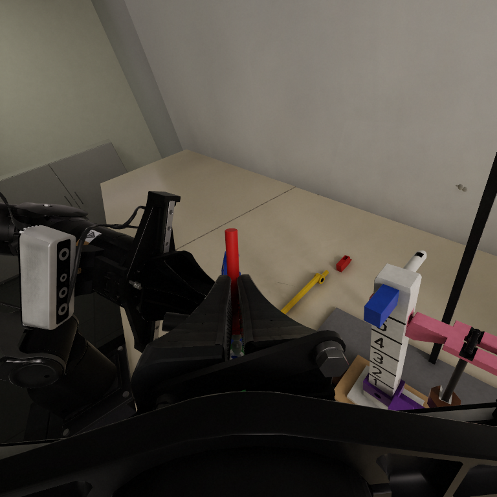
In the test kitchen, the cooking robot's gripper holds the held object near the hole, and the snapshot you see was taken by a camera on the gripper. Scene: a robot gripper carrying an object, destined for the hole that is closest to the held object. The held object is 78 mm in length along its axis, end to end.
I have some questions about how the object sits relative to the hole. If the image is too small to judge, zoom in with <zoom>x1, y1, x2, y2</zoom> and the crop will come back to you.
<zoom>180, 300, 280, 400</zoom>
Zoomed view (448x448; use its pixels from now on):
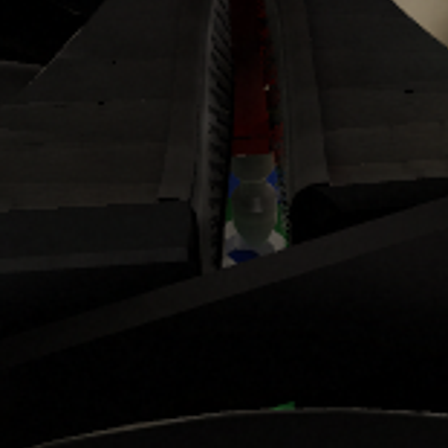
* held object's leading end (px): (256, 240)
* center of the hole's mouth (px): (250, 250)
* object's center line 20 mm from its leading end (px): (250, 118)
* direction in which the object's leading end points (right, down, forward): [0.02, 0.93, 0.36]
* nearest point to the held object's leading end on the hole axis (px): (253, 239)
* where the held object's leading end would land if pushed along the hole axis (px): (253, 251)
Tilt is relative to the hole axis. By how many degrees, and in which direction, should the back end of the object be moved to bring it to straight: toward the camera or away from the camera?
4°, away from the camera
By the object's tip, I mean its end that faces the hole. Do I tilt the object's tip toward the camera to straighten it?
Yes.
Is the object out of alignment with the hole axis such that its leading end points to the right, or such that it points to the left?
right
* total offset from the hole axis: 0.4 mm
